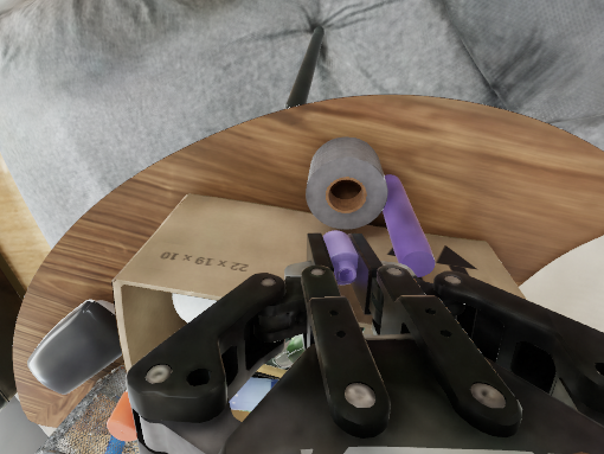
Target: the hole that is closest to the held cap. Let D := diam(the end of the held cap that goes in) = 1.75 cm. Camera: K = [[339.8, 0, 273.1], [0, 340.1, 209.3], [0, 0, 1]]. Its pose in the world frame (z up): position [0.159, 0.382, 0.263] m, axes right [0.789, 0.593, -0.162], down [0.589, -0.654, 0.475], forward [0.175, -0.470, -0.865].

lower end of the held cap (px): (334, 243)
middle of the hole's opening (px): (345, 195)
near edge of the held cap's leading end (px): (334, 229)
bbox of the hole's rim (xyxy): [328, 179, 363, 210]
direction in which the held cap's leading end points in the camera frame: [-0.02, -0.44, 0.90]
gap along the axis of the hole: 45.6 mm

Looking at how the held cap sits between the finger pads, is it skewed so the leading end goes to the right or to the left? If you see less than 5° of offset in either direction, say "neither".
neither

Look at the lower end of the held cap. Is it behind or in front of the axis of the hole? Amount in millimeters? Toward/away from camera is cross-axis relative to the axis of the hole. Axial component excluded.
4.1 mm behind

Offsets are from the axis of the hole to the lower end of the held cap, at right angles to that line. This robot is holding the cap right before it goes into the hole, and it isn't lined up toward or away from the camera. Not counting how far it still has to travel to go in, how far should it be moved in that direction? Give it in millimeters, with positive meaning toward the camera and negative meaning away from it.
+4.1 mm

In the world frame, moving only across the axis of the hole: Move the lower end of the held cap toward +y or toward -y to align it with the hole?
+y

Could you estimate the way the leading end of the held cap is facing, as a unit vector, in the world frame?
[-0.12, -0.14, -0.98]

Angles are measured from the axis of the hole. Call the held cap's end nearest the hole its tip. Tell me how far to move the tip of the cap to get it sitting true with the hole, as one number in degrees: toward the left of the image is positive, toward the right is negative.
-10°

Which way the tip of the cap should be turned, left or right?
It should be turned to the right.

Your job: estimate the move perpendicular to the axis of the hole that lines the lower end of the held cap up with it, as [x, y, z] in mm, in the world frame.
[2.0, 7.5, 0.0]
